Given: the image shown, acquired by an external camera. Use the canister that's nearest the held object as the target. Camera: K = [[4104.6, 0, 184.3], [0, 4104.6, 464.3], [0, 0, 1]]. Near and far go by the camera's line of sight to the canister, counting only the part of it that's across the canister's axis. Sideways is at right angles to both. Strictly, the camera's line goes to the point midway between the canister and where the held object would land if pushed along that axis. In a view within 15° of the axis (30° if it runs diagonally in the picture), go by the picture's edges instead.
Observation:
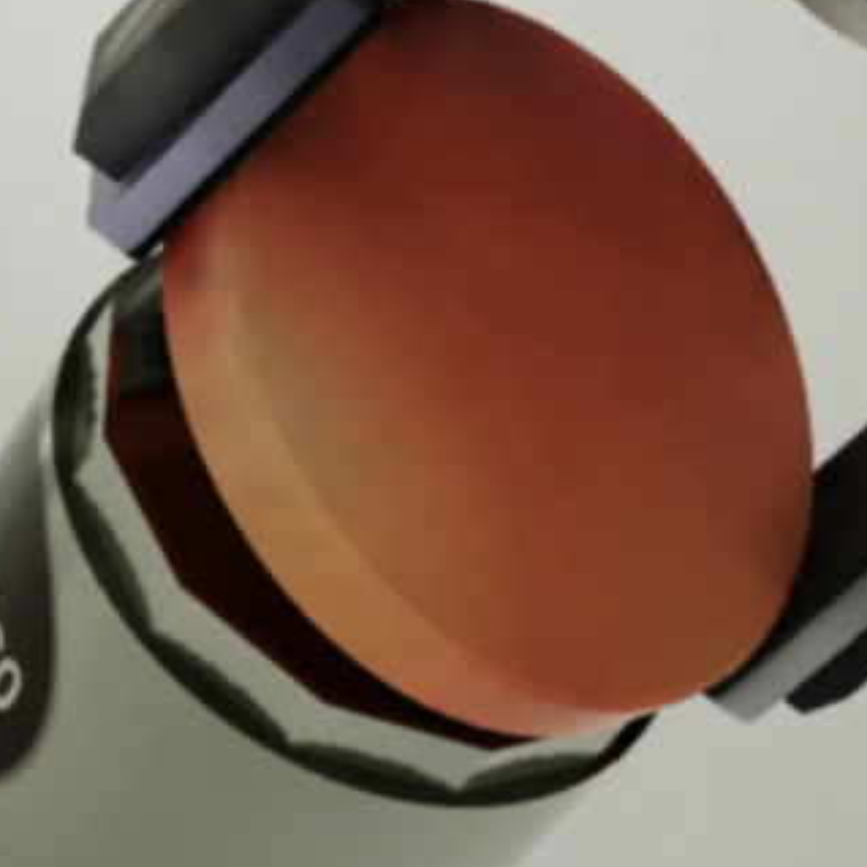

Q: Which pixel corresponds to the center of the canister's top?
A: (411, 458)

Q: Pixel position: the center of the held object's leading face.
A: (468, 377)

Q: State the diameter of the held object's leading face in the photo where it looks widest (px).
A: 756 px

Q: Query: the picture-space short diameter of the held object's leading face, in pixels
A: 513 px

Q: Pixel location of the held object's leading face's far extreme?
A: (623, 179)

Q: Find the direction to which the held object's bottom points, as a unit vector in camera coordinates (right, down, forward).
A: [-0.59, 0.35, 0.73]

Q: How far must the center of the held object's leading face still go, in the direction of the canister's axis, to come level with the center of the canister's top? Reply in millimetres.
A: 14 mm

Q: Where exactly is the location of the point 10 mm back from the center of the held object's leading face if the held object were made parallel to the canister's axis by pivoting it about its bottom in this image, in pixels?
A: (513, 318)

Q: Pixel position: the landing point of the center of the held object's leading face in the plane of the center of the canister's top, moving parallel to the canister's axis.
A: (409, 454)

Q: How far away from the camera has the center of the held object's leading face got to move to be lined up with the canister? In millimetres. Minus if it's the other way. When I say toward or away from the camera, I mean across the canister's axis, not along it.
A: 0

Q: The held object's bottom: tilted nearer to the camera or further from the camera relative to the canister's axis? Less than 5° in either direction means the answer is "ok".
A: ok

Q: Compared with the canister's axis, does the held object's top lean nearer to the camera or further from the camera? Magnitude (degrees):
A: nearer, 2°

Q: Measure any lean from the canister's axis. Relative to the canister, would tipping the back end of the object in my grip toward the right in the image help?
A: No

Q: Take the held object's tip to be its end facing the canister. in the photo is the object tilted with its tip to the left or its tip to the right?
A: left

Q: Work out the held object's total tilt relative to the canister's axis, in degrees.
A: 17°
